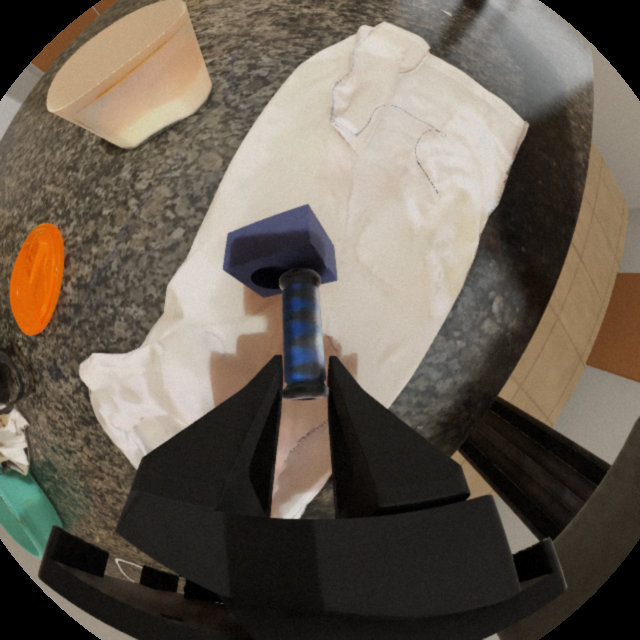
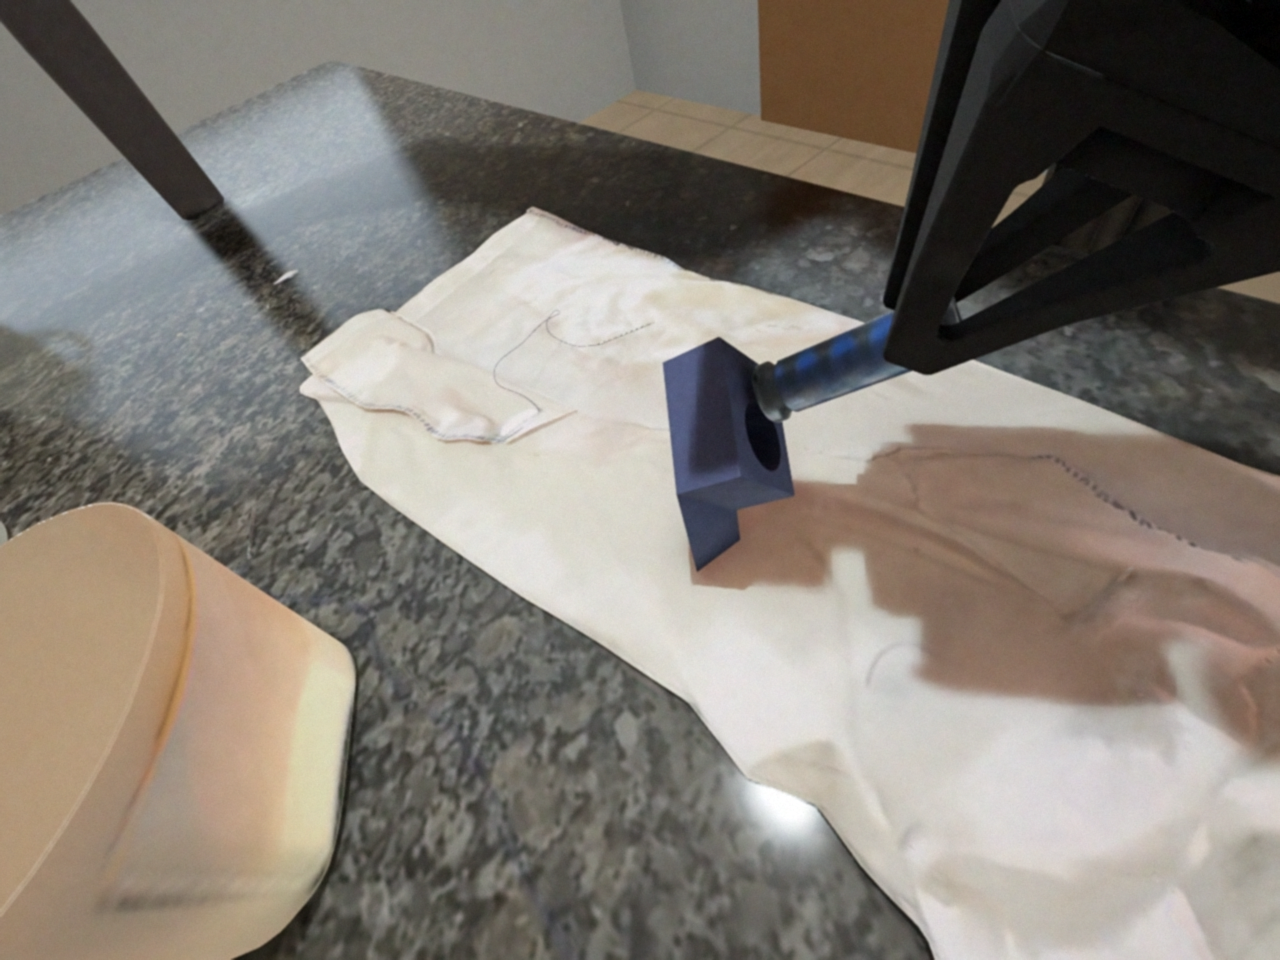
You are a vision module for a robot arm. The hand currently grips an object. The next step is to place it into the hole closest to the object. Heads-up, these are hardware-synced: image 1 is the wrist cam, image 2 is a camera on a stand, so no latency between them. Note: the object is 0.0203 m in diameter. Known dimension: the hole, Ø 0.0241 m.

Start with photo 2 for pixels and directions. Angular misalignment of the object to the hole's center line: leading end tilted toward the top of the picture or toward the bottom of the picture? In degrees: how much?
down, 1°
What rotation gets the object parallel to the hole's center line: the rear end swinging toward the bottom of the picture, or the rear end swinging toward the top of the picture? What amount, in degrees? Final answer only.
down, 1°
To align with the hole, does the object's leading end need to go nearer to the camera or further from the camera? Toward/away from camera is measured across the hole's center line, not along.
nearer
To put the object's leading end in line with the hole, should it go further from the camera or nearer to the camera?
nearer
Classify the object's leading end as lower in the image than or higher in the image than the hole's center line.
higher
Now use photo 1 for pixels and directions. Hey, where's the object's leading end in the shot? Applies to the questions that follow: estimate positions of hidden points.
(299, 278)
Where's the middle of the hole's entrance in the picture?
(274, 278)
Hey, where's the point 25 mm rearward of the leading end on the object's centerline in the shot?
(302, 325)
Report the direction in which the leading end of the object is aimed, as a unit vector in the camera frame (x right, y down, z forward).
[-0.07, -0.93, 0.35]
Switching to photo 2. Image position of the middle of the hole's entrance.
(763, 435)
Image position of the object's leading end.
(766, 394)
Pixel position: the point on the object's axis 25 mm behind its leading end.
(839, 365)
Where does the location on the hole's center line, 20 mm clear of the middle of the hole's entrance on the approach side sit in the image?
(822, 416)
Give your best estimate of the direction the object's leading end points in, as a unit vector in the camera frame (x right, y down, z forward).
[-0.76, 0.26, 0.59]
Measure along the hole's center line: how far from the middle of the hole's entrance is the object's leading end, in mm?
2.8 mm
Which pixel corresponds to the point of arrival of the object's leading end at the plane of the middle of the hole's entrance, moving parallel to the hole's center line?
(759, 397)
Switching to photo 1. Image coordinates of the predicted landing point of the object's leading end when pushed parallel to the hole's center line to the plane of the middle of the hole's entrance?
(299, 273)
